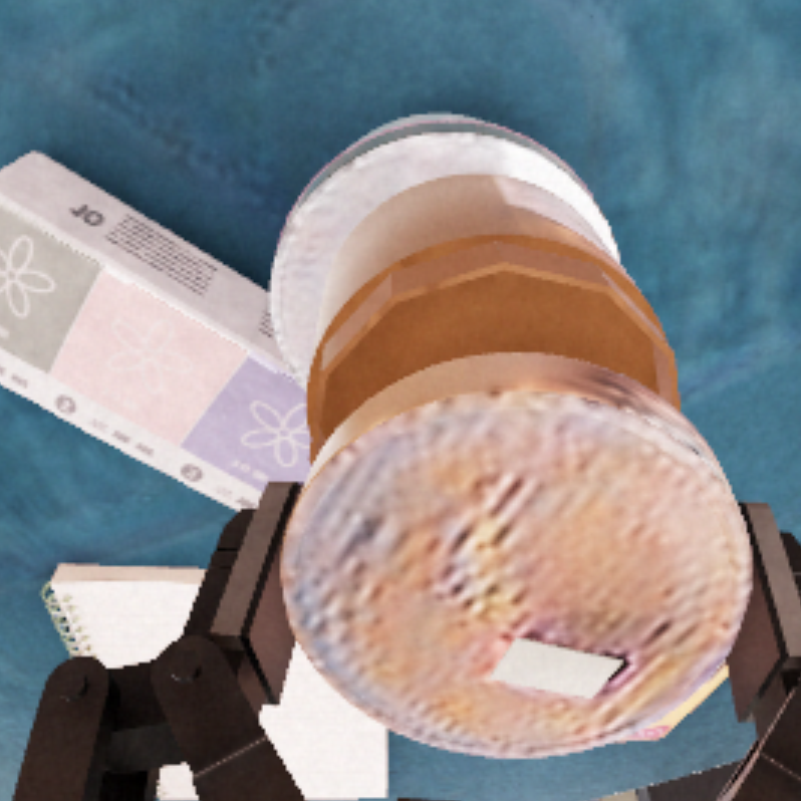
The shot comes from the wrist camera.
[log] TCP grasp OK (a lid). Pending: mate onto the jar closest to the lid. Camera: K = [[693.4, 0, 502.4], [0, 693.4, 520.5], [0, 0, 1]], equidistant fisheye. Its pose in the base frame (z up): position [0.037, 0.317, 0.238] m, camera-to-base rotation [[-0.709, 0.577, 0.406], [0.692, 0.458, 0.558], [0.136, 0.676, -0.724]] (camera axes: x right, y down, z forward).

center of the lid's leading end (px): [516, 562]
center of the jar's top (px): [501, 444]
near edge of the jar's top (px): [464, 268]
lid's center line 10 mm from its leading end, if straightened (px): [524, 602]
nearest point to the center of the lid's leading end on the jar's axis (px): [517, 513]
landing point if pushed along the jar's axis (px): [501, 491]
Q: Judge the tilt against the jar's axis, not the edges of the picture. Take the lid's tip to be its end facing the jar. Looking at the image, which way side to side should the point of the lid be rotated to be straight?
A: Left
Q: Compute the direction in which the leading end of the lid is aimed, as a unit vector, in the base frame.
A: [0.01, 0.22, -0.98]
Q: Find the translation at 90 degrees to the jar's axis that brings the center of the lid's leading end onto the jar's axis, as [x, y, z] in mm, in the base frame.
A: [-8.7, -8.9, 0.0]
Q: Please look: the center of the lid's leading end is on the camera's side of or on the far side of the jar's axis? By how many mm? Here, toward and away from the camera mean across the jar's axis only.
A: 12.3 mm to the far side
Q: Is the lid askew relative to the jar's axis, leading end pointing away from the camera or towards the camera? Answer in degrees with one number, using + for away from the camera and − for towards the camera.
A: 11
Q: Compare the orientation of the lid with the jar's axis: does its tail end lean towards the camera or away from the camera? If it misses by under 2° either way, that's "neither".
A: towards
